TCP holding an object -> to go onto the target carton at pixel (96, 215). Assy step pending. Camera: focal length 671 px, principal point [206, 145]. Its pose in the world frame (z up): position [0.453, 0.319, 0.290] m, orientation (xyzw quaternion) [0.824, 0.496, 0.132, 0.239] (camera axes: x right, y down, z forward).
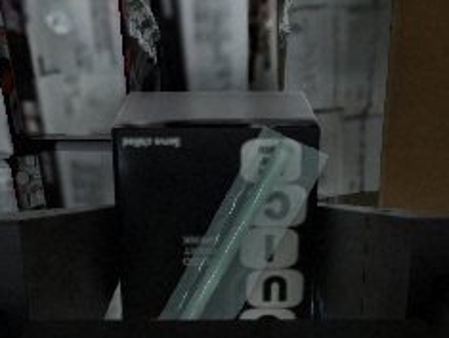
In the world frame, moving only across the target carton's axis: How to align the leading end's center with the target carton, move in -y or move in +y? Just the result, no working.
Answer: -y
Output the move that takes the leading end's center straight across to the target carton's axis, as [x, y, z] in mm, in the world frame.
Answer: [-3.7, -40.1, 0.0]
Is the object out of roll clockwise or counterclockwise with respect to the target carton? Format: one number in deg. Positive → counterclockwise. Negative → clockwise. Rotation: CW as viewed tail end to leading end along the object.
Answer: 0
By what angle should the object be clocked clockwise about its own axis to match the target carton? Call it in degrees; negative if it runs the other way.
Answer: 0
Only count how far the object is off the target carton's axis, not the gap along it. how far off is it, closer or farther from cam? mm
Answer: closer, 21.2 mm
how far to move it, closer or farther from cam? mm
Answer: farther, 21.2 mm
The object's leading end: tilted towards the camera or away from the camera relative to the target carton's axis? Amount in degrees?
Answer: 12° away
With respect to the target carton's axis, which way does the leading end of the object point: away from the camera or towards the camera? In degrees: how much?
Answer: 12° away
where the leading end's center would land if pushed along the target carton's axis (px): [216, 174]
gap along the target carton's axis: 9.6 mm
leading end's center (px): [216, 193]
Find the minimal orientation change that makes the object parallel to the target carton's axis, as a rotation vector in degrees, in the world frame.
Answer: [6, 11, 0]
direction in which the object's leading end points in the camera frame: [0.02, -0.33, 0.94]
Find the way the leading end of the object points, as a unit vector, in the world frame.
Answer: [0.19, -0.10, -0.98]
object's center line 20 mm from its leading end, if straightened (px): [216, 238]
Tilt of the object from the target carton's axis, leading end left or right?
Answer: right
